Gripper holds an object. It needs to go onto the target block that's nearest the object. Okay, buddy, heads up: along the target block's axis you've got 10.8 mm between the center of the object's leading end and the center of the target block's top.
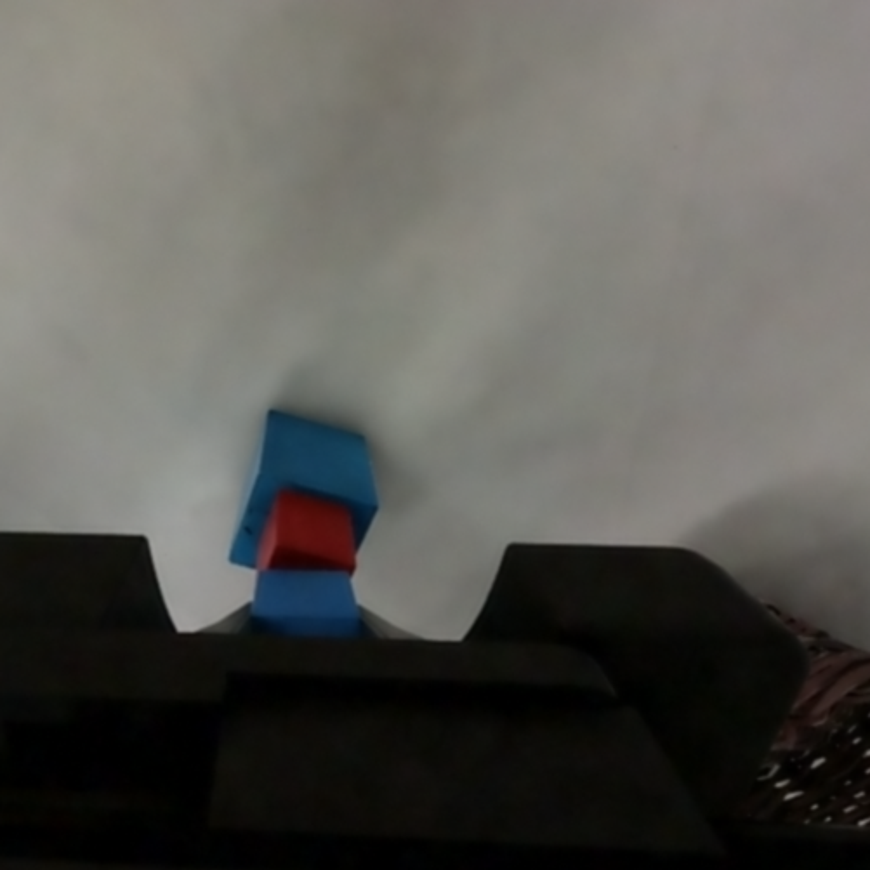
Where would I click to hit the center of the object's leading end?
(303, 616)
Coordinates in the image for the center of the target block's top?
(303, 586)
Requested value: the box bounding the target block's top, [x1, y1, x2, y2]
[251, 543, 358, 626]
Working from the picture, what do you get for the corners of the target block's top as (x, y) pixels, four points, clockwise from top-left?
(275, 543), (358, 566), (329, 626), (251, 605)
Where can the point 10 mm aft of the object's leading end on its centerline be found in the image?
(303, 634)
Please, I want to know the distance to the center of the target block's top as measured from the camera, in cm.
18.2 cm
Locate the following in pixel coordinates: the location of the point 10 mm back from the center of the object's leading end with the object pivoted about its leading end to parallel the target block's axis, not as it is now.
(303, 646)
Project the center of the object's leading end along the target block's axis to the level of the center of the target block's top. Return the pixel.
(303, 587)
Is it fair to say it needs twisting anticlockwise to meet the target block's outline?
No
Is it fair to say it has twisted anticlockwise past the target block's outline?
Yes
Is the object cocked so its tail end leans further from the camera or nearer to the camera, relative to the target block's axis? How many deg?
25 degrees nearer
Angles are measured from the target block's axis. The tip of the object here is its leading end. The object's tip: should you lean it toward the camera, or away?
toward
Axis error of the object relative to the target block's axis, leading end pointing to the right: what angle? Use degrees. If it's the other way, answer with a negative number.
-1
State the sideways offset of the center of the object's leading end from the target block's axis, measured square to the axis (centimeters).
0.02
